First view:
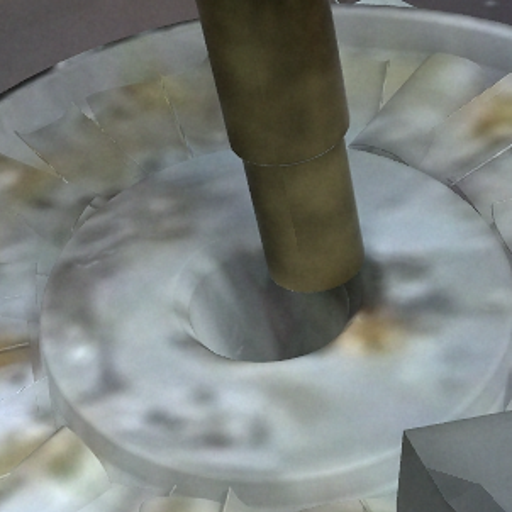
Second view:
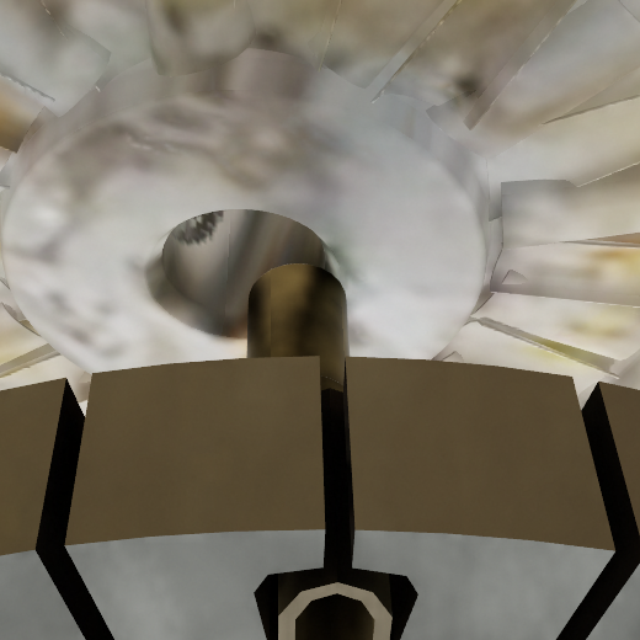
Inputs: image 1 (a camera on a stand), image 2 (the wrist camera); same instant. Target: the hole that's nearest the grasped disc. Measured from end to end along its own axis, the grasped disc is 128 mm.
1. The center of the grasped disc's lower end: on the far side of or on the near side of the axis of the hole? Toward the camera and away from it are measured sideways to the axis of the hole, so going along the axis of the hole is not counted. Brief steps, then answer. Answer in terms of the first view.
The first view: leading end at [316, 262], hole at [266, 291]
The second view: leading end at [297, 300], hole at [242, 278]
Let g be the gap along the axis, d the offset away from the first view's camera, and s the offset to the right in the first view
s ≈ 7.1 mm
In the first view it looks 3.2 mm out along the axis: 0.7 g + 0.72 d - 0.02 s = 3.2
In the second view it looks 2.6 mm out along the axis: 0.75 g - 0.49 d + 0.44 s = 2.6
Solving: g = 1.4 mm, d = 3.3 mm
Final answer: Far side

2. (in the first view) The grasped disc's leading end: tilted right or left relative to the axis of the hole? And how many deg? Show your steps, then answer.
Leading end at [316, 262]
30 mm back along its center line: [278, 77]
If it were straight, that would be at [305, 89]
The difference has a component of 26.2 px left
At about 8.34 px/mm, that's 26.2 / 8.34 = 3.1 mm
Its tail end leans asin(3.1 / 30) = 6° that way, so its leading end points right
Final answer: Right, 6°

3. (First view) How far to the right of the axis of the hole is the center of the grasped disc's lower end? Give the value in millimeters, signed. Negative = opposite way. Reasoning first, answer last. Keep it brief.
Leading end at [316, 262], hole at [266, 291]
Gap along the axis ≈ 1.4 mm
Pushed straight in, it lands at [316, 270]
Its miss has a component of 52.4 px right
Scale that way ≈ 7.41 px/mm
Offset = 52.4 / 7.41 = 7.1 mm
Final answer: 7.1

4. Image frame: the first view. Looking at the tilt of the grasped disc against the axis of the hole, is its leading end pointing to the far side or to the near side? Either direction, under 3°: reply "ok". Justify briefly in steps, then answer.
If it were straight, the grasped disc would be seen about 45° from end-on
It's seen about 52° from end-on
Its tail end leans 52 - 45 = 7° to the far side, so its leading end points to the near side
Final answer: Near side

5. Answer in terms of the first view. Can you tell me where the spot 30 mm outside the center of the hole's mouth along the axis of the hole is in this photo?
[248, 122]

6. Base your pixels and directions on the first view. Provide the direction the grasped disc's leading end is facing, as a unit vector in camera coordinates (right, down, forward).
[0.31, 0.76, 0.57]

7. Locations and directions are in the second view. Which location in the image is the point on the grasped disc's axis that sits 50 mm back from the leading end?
[302, 610]

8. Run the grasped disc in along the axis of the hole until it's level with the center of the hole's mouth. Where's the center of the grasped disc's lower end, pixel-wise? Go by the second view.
[297, 292]

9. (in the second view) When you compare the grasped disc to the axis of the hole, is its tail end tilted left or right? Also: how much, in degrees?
Right, 1°

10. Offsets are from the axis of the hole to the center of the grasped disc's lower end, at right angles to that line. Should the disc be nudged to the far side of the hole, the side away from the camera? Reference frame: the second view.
No

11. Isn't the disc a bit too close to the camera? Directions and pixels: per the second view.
No
